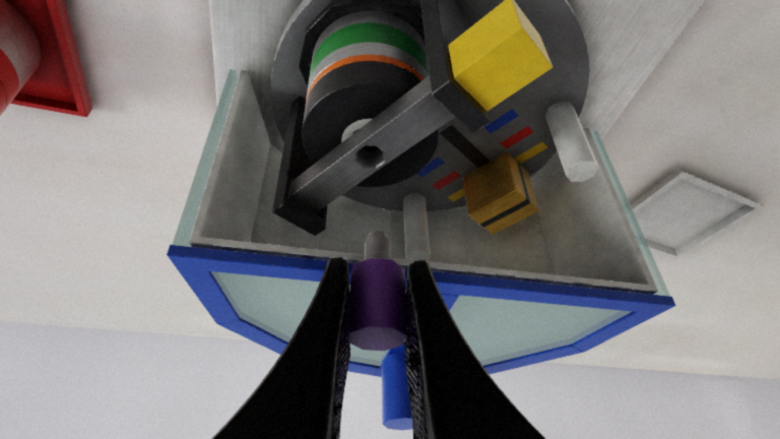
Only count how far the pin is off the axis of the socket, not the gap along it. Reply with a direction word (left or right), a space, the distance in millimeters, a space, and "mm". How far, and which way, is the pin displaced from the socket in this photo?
right 2.6 mm
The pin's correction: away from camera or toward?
Toward the camera.
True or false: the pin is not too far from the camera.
False
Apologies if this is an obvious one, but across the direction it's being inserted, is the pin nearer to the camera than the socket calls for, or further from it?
further
